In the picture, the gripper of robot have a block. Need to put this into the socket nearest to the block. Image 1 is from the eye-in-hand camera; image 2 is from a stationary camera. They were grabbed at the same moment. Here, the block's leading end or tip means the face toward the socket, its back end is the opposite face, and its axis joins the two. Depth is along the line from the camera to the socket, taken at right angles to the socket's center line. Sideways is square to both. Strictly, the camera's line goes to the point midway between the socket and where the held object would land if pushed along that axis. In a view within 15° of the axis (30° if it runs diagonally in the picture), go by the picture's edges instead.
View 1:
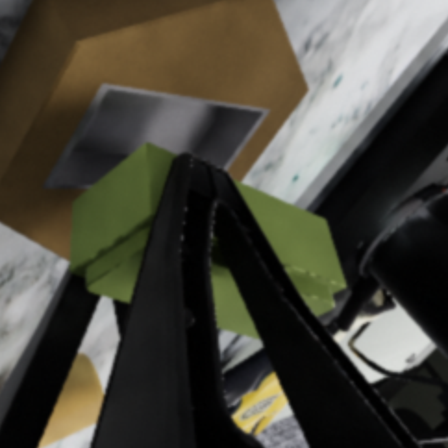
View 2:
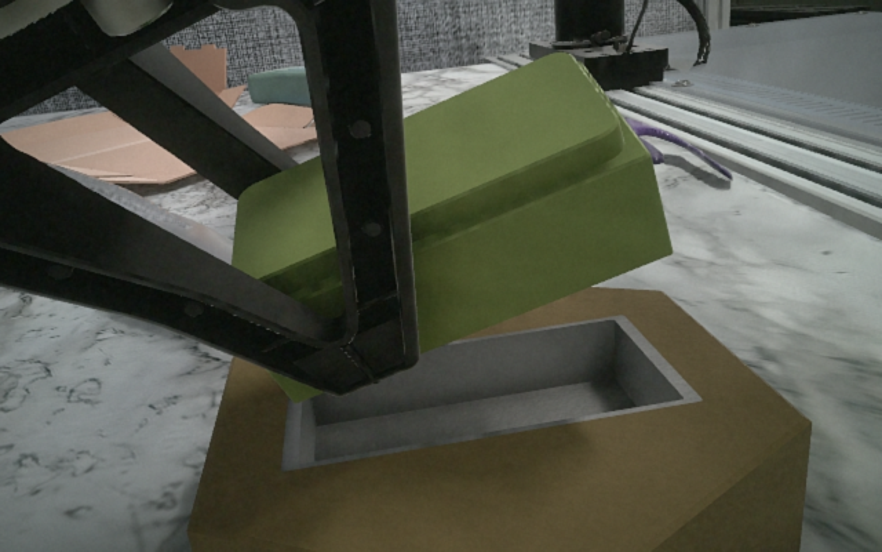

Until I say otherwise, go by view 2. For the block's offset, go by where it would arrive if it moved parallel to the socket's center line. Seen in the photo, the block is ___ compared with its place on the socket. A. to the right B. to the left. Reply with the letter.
B
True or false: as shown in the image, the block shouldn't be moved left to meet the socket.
True
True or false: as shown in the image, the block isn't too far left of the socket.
False
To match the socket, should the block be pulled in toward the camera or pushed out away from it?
Pushed out
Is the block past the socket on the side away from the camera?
No
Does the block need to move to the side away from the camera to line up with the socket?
Yes
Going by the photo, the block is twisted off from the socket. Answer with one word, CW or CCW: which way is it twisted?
CW
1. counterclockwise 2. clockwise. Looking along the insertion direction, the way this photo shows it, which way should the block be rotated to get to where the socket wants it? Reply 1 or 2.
1
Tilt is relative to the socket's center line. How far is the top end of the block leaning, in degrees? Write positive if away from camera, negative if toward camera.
-20°
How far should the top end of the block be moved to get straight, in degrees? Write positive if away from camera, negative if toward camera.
+20°
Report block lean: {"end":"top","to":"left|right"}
{"end":"top","to":"left"}
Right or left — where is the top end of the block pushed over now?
It is pushed over to the left.
